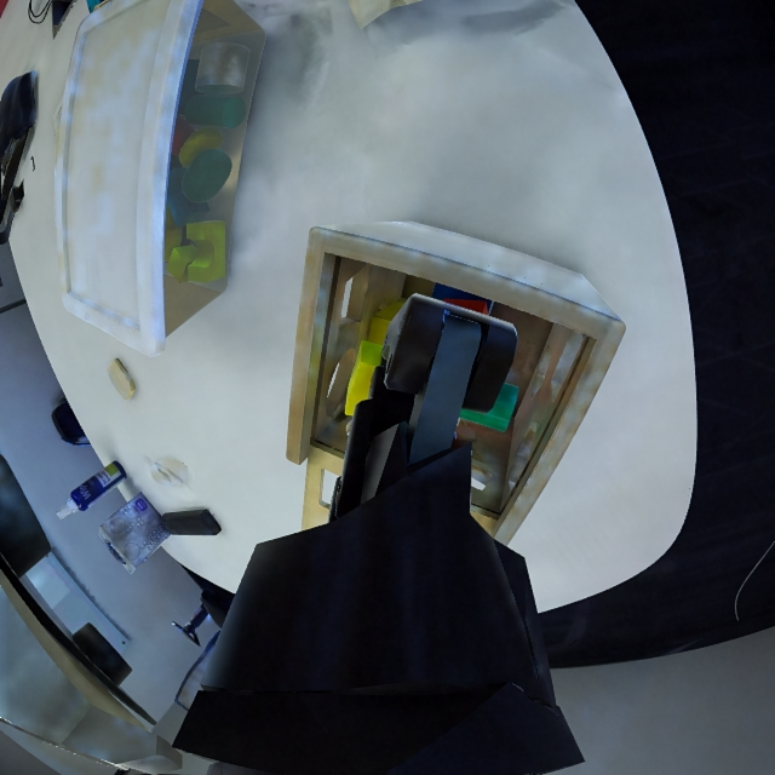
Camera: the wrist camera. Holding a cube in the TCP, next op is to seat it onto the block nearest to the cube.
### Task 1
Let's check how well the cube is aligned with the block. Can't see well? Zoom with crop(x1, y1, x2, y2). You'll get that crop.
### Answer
crop(320, 290, 490, 460)
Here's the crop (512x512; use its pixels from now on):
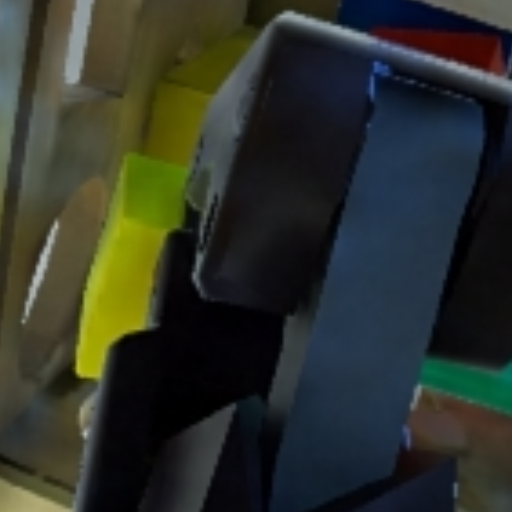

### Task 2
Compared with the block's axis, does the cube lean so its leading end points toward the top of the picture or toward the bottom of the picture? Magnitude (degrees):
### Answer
1° up

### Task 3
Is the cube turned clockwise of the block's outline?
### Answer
Yes.

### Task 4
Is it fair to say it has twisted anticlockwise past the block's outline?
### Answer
No

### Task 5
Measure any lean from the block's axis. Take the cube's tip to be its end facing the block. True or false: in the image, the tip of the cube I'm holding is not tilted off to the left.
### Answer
False
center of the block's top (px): [205, 155]
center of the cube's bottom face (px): [182, 244]
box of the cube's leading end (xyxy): [83, 150, 285, 332]
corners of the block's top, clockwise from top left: [157, 76], [280, 116], [252, 234], [135, 192]
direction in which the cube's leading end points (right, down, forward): [-0.04, -0.46, 0.89]
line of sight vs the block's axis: 28°
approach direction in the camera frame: [0.36, -0.41, 0.84]
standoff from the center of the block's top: 46.8 mm
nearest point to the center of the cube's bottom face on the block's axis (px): [116, 232]
